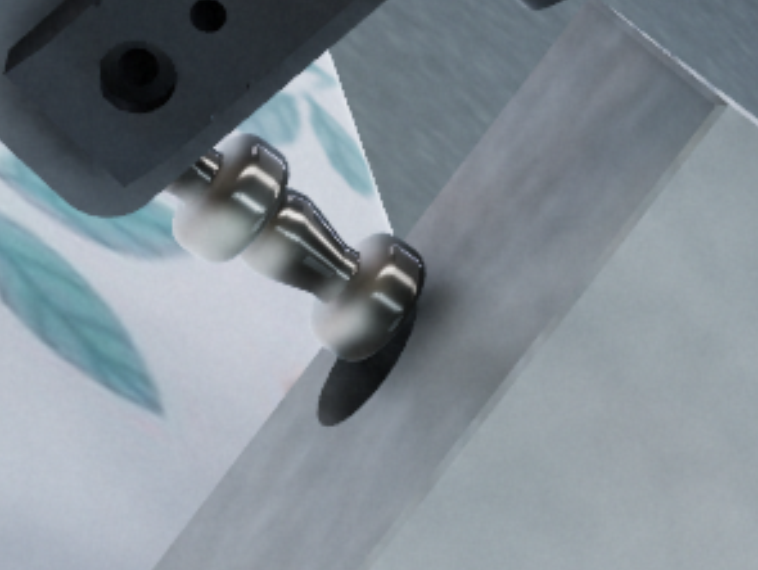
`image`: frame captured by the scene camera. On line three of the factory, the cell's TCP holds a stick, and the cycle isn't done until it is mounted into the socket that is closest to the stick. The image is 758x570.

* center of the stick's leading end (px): (391, 314)
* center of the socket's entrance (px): (366, 359)
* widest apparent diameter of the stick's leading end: 130 px
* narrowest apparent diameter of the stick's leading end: 41 px
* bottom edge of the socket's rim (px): (321, 424)
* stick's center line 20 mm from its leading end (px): (218, 189)
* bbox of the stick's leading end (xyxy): [350, 259, 433, 368]
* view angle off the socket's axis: 71°
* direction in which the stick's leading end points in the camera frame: [0.77, 0.55, 0.32]
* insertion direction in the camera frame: [0.77, 0.54, 0.33]
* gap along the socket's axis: 1.4 mm
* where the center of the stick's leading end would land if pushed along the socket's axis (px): (403, 322)
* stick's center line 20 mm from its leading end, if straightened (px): (217, 192)
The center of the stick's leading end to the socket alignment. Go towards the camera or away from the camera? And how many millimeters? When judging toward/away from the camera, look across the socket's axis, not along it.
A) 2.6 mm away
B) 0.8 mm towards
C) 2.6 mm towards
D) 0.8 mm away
A
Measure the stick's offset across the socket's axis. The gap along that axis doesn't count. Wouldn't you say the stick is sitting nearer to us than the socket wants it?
Yes
